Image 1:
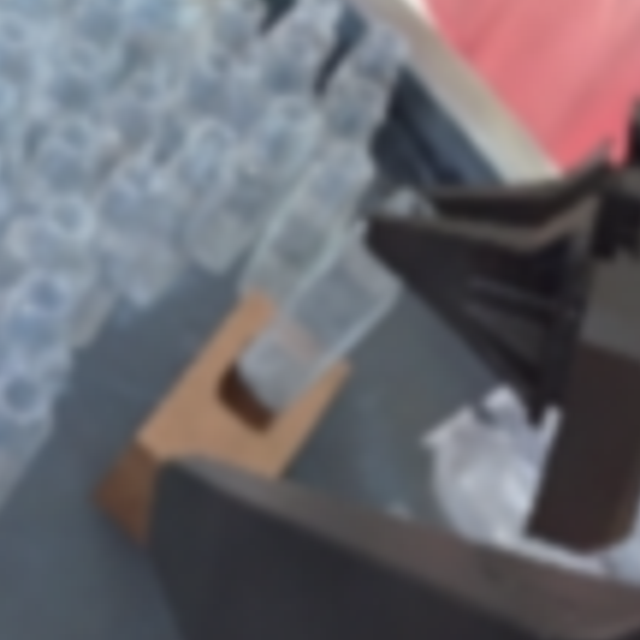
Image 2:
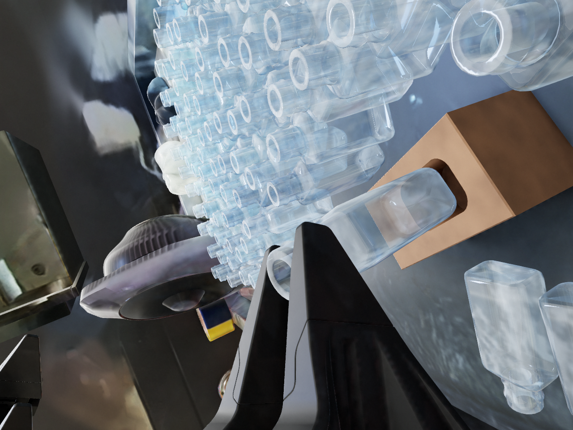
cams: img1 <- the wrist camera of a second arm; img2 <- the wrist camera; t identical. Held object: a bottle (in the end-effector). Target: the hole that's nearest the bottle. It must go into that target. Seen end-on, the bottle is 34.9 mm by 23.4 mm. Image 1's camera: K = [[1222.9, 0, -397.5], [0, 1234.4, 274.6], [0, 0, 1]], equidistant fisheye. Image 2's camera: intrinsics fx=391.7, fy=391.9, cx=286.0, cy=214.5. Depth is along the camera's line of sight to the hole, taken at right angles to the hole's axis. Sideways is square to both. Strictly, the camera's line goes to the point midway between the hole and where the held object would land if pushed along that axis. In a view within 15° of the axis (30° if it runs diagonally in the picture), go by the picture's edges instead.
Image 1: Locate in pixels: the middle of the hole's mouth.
(262, 382)

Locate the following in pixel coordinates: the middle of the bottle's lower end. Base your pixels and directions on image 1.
(270, 373)

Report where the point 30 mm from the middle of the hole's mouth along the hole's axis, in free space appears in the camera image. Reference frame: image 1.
(299, 337)

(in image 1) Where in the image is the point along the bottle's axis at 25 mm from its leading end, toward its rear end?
(314, 327)

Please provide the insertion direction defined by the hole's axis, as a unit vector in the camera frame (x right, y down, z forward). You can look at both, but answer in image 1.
[0.03, 0.55, 0.84]

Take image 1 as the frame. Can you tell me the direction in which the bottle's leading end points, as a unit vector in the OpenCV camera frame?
[-0.23, 0.63, 0.74]

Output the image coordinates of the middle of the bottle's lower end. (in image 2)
(418, 202)

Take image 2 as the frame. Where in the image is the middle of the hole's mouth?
(430, 196)

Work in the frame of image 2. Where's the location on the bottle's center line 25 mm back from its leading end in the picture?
(385, 220)

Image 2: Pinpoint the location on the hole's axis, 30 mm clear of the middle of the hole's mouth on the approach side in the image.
(378, 220)

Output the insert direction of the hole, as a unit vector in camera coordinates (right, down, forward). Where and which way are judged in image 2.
[0.87, -0.34, 0.36]

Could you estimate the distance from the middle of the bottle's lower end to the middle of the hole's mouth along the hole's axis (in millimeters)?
7.1

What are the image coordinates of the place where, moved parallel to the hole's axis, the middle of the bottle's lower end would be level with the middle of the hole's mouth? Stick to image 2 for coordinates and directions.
(430, 197)

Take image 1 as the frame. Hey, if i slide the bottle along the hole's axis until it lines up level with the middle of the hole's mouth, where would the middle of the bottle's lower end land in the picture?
(261, 383)

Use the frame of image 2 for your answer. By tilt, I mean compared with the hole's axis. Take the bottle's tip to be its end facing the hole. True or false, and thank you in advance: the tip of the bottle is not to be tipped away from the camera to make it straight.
True

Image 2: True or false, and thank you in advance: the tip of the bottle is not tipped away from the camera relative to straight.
False

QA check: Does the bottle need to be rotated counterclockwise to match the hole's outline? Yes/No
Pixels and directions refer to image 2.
Yes

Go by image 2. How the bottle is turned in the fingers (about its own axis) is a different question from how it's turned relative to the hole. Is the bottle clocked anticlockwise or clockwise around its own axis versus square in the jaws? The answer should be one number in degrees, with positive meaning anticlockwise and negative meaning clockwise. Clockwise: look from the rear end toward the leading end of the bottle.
1.2
